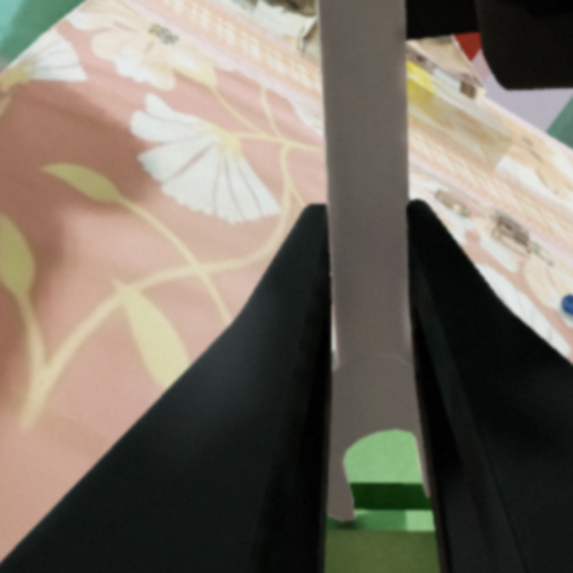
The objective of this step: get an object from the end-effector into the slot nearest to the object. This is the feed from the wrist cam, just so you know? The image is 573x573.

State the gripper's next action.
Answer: Tilt the object's rear end 3 deg to the right and 6 deg away from the viewer, pivoting on its leading end. Twist it 10 deg clockwise, as seen from its rear end. Shift the object 9.2 mm to the right and 4.3 mm away from the viewer. Then push it straight in.

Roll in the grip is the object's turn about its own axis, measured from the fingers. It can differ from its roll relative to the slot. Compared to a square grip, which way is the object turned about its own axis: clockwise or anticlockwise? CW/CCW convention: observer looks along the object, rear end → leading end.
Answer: anticlockwise

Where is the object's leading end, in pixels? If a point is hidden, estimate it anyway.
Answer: [379, 502]

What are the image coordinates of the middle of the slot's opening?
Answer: [433, 496]

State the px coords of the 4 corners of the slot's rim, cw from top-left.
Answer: [347, 482], [516, 484], [523, 512], [347, 509]

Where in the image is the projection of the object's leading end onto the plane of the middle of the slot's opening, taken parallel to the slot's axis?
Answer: [379, 513]

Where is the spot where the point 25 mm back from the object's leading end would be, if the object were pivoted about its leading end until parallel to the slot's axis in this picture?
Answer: [381, 368]
